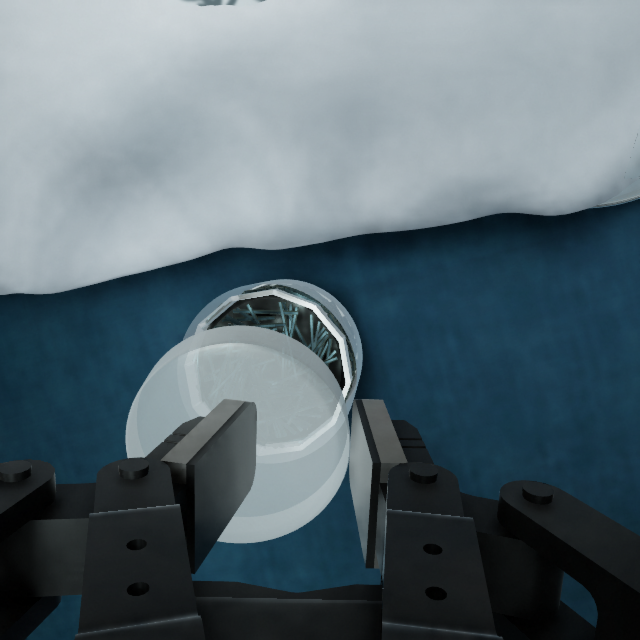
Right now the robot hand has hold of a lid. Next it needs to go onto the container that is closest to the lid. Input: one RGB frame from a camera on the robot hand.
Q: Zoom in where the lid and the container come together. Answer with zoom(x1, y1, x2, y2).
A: zoom(40, 250, 430, 640)
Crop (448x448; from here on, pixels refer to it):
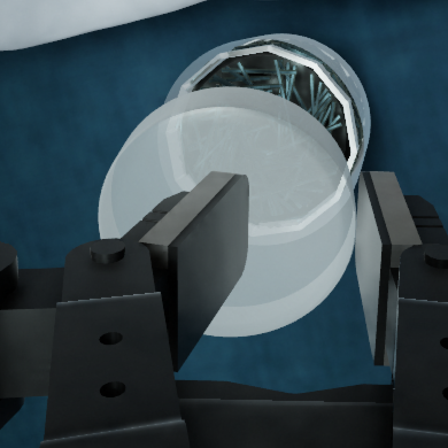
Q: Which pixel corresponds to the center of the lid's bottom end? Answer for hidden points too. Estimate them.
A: [233, 201]
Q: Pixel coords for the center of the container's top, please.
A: [260, 142]
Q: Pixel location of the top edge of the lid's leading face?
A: [229, 86]
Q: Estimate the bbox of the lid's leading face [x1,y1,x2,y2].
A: [111, 86, 353, 306]
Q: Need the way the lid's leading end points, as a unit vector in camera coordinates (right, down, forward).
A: [-0.02, -0.30, 0.96]
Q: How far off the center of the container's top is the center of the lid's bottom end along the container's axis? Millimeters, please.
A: Unclear from nearly end-on: roughly 17 to 36 mm. A look from the side would help.
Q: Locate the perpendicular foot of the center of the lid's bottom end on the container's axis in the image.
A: [243, 157]
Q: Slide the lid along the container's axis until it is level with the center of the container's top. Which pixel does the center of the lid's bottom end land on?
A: [250, 182]
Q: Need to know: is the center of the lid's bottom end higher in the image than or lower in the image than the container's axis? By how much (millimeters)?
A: lower, 10.1 mm
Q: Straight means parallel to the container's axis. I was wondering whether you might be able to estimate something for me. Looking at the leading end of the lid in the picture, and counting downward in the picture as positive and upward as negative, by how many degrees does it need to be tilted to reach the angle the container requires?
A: +12°
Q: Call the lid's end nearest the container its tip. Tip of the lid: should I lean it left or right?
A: Right.
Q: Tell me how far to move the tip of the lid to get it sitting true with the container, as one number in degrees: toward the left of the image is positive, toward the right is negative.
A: -7°
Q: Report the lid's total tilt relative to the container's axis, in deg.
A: 14°
